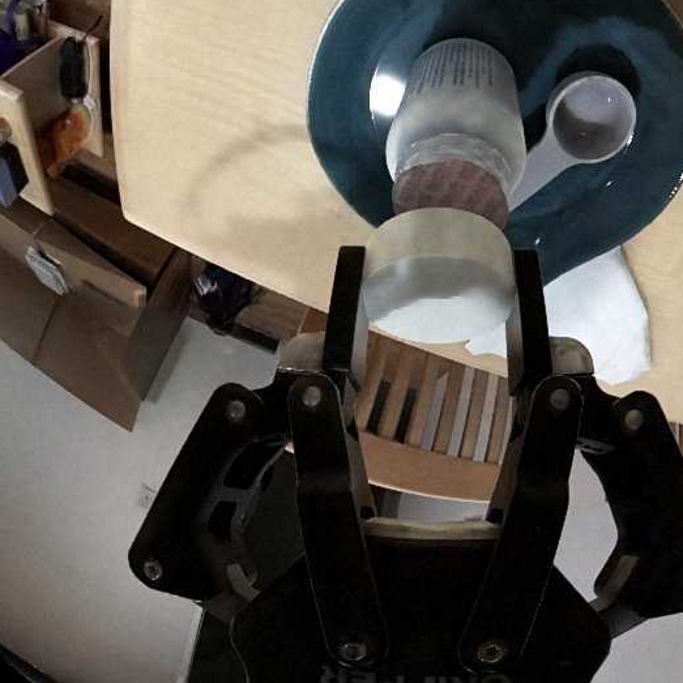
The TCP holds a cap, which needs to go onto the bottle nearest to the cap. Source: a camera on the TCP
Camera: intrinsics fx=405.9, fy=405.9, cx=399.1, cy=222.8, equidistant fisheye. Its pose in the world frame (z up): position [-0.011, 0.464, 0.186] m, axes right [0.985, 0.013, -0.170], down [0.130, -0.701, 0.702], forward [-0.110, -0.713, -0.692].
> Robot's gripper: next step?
Swing the cap's rear end 6 degrees left, pivoting on its leading end. Shift the cap 1.8 mm right and 9.5 mm towards the camera. Then slide it straight on.

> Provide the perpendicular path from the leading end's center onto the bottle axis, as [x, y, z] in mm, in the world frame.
[1.7, 9.5, 0.0]

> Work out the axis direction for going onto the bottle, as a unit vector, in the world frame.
[0.00, 0.00, -1.00]

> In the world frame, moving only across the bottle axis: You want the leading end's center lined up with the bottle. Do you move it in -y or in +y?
+y

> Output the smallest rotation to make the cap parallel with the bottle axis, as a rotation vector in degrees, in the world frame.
[1, -6, 0]
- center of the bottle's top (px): (450, 207)
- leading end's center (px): (438, 260)
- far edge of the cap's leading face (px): (432, 301)
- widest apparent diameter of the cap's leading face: 145 px
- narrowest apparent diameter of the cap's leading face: 95 px
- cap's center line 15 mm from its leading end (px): (437, 301)
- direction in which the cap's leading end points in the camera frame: [0.07, -0.70, 0.71]
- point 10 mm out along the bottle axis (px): (448, 230)
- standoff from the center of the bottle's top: 13.8 mm
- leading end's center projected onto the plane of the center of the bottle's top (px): (442, 228)
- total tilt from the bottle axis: 6 degrees
